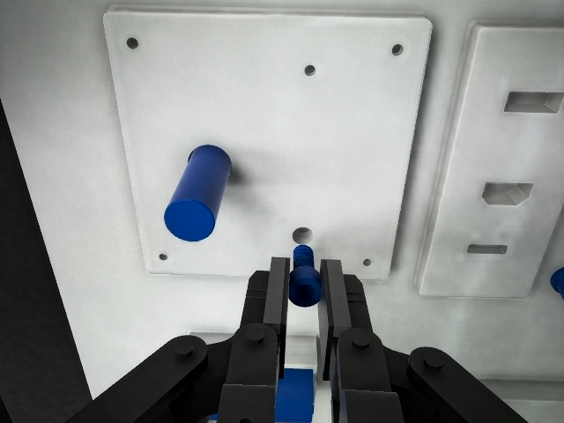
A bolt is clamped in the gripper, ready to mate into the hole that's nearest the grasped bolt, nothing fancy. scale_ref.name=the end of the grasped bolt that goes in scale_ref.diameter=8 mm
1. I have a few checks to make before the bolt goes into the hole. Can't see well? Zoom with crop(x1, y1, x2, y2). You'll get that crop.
crop(250, 200, 370, 320)
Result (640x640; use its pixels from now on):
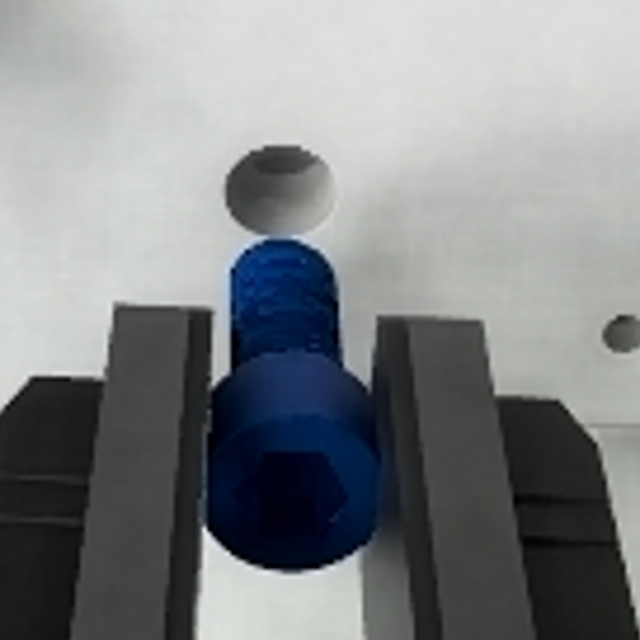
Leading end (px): (282, 282)
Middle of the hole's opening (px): (281, 193)
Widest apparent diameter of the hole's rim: 112 px
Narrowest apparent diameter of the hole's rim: 92 px
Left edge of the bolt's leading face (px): (228, 283)
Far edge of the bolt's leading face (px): (284, 328)
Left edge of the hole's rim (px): (225, 194)
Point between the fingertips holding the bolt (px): (288, 486)
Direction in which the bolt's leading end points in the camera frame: [0.02, -0.41, 0.91]
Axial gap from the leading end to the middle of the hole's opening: 0.0120 m
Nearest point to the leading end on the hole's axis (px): (283, 282)
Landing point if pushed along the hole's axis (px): (280, 193)

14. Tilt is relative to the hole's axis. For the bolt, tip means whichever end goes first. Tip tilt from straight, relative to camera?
7° away from the camera.

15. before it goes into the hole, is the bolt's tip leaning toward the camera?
no

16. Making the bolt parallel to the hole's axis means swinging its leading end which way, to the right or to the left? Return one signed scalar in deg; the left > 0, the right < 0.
-1

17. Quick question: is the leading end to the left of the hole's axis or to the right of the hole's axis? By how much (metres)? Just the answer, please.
0.0001 m left
